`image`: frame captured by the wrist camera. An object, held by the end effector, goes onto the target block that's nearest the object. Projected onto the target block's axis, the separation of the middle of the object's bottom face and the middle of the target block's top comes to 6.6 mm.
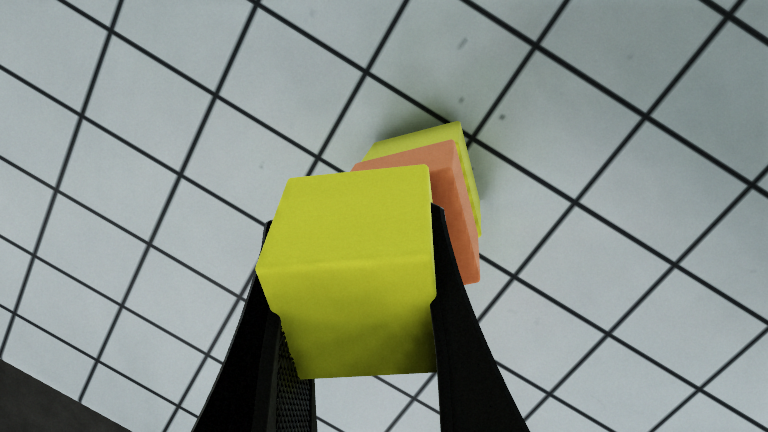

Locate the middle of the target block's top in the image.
(406, 240)
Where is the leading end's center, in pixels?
(368, 227)
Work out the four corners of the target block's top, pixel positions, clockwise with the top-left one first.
(329, 196), (451, 166), (481, 284), (366, 305)
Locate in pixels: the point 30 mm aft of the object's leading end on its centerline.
(357, 311)
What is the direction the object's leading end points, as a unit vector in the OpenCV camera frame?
[0.05, -0.59, 0.81]
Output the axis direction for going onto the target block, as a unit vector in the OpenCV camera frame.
[0.15, -0.36, 0.92]
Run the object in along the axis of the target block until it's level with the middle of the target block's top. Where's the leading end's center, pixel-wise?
(372, 217)
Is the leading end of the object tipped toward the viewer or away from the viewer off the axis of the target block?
Toward
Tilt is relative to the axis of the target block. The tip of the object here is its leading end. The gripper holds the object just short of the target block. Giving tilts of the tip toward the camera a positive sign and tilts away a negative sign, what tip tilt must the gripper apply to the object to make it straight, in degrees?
-12°
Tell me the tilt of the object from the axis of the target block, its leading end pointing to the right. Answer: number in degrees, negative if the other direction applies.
-9
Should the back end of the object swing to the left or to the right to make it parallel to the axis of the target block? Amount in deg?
Left, 9°
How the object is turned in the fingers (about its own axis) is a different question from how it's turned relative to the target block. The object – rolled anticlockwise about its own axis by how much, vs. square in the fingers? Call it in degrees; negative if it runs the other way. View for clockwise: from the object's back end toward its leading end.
-1
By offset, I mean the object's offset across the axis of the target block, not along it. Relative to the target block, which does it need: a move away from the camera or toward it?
away
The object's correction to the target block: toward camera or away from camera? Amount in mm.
Away from camera, 3.0 mm.
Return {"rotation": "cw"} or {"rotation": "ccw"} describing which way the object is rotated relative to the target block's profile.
{"rotation": "cw"}
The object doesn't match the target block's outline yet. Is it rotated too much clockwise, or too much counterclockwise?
It's rotated too much clockwise.
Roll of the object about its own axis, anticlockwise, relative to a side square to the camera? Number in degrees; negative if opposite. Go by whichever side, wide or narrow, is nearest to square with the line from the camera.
15
